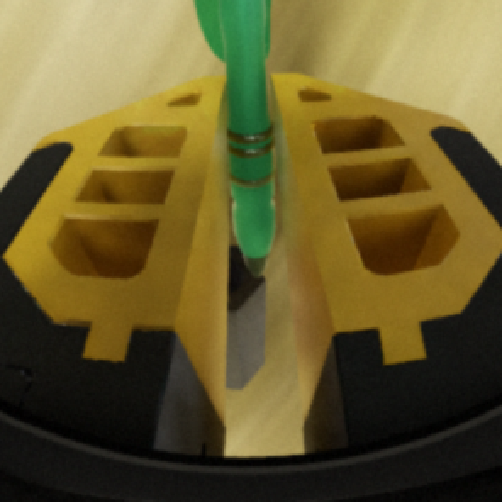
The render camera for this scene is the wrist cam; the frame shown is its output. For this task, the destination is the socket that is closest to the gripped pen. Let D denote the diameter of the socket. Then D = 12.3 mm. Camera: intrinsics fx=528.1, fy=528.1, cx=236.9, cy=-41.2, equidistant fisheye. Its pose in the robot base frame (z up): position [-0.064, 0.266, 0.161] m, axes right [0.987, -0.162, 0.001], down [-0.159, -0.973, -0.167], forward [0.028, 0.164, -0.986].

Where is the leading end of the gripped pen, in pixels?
[257, 275]
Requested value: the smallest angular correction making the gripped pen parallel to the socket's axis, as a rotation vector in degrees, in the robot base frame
[10, 0, -1]
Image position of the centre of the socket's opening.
[217, 275]
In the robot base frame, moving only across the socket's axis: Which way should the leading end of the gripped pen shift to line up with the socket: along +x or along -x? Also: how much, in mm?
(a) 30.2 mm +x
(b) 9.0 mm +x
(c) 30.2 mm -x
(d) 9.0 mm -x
d
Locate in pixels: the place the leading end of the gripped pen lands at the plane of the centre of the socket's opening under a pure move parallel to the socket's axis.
[257, 282]
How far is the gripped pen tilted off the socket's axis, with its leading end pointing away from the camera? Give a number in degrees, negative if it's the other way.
-10
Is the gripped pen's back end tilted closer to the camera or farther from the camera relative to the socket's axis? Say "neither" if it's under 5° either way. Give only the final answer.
Farther
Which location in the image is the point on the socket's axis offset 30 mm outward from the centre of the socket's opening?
[209, 191]
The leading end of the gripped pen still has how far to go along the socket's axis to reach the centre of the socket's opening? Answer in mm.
3.2 mm
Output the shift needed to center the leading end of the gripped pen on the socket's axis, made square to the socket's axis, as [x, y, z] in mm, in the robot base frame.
[-9.0, 2.4, -2.1]
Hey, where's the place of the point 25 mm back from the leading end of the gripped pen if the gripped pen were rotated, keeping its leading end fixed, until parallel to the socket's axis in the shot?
[257, 205]
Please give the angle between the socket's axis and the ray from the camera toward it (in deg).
34
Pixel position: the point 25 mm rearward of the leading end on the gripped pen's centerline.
[252, 191]
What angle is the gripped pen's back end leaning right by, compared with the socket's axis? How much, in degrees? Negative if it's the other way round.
-1
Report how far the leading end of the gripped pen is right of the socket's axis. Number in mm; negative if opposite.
9.1
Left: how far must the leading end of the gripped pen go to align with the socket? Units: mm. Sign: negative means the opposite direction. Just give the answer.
9.1
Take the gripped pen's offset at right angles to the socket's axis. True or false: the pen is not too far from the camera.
True
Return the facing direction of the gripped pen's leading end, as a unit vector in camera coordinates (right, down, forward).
[0.06, 0.98, 0.21]
